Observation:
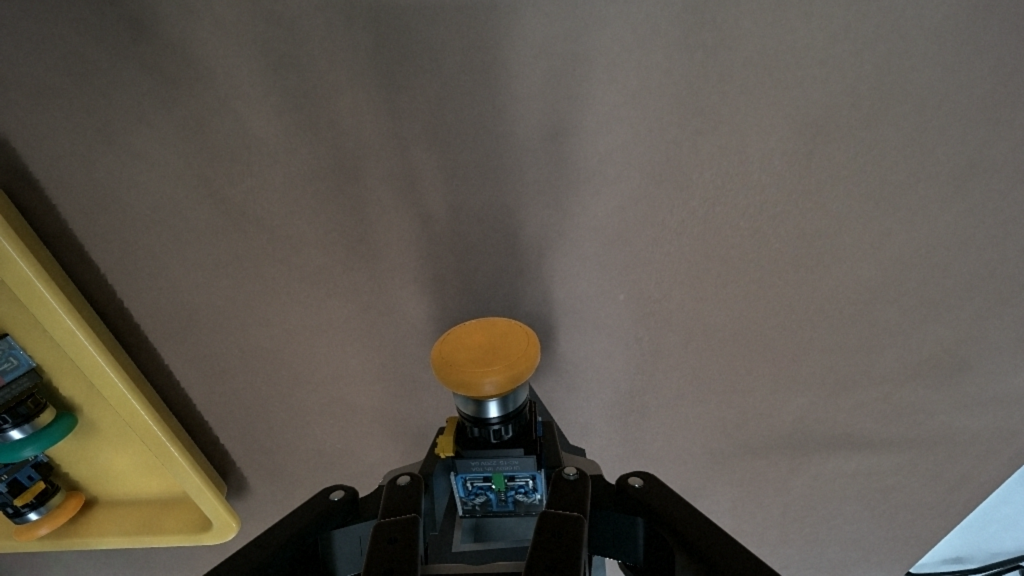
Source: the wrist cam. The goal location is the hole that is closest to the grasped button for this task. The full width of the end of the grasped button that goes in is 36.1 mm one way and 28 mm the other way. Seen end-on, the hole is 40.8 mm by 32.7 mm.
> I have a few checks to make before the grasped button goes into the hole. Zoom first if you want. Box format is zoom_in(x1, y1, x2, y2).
zoom_in(360, 270, 650, 560)
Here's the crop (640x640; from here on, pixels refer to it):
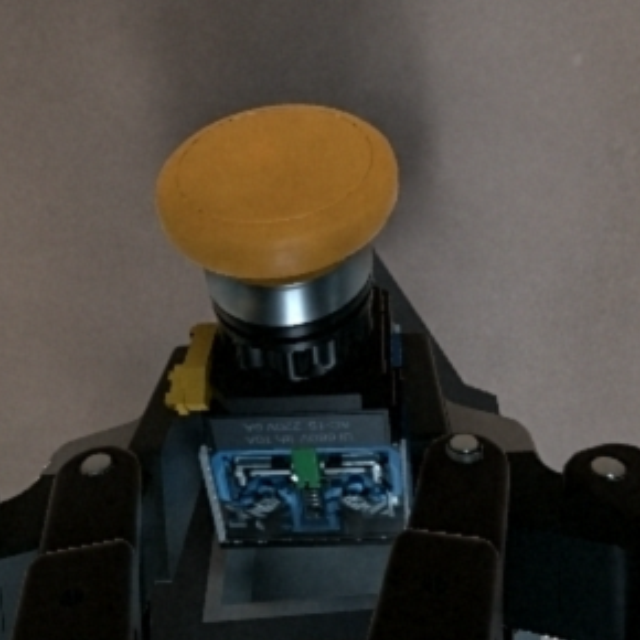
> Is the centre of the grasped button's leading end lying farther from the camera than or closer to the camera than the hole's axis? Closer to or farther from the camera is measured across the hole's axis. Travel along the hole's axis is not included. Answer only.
farther
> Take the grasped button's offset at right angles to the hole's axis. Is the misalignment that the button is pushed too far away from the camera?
Yes
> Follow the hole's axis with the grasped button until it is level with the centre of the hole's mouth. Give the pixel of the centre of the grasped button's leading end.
(324, 492)
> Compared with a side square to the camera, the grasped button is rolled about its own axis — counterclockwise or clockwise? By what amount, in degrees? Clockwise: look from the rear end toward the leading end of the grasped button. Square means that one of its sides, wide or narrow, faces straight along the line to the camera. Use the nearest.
clockwise, 10 degrees
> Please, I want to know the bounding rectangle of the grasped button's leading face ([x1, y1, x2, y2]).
[220, 414, 414, 549]
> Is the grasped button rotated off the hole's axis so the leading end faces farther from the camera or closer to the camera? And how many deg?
closer, 3 degrees
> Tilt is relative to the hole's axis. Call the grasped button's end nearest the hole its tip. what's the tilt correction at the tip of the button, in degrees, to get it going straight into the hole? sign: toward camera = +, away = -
-3°
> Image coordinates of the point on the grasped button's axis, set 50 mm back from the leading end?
(293, 288)
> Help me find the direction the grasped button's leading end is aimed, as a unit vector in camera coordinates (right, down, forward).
[0.09, 0.90, 0.43]
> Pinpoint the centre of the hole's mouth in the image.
(329, 506)
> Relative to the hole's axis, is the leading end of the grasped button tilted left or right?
left
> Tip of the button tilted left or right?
Left
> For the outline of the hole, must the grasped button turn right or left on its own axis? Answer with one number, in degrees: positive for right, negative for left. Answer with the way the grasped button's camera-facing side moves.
+1
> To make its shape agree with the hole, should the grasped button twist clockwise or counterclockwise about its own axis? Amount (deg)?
counterclockwise, 1 degree
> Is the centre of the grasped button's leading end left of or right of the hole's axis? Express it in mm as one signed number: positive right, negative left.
-0.2
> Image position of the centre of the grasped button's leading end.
(320, 477)
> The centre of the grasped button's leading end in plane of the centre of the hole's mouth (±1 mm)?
no
